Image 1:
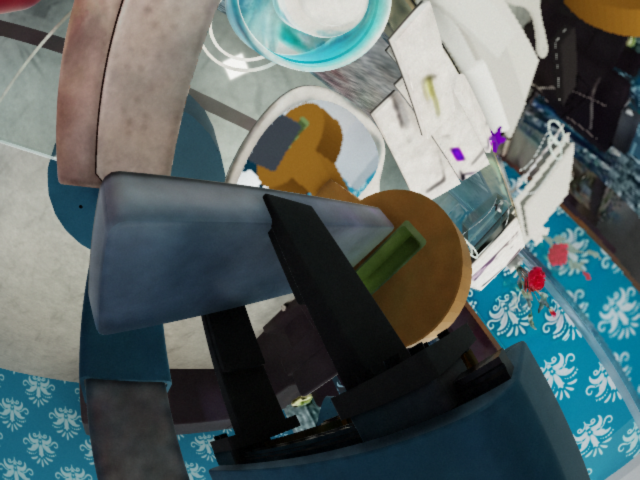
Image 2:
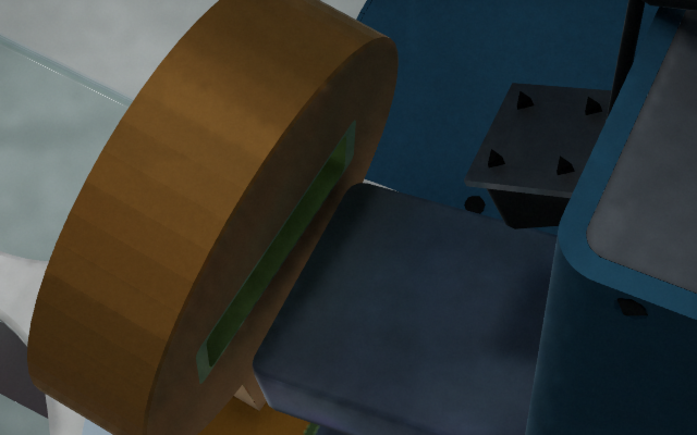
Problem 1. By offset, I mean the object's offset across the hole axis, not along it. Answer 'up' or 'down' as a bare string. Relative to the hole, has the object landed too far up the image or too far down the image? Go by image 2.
down

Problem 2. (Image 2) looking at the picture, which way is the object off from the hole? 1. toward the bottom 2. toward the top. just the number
1

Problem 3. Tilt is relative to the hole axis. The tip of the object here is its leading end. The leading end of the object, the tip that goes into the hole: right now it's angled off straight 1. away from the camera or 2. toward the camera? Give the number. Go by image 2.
1

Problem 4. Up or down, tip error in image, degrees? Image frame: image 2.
Down 11.8°

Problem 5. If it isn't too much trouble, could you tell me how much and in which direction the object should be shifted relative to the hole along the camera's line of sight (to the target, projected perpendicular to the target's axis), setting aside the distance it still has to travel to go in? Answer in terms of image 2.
20.7 mm toward the camera

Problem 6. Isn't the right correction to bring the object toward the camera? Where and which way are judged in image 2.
Yes

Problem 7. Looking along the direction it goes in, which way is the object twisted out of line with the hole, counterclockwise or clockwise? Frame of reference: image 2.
It's twisted 4.7° clockwise out of line.

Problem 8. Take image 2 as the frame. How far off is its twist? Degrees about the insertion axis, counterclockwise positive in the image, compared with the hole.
-4.7
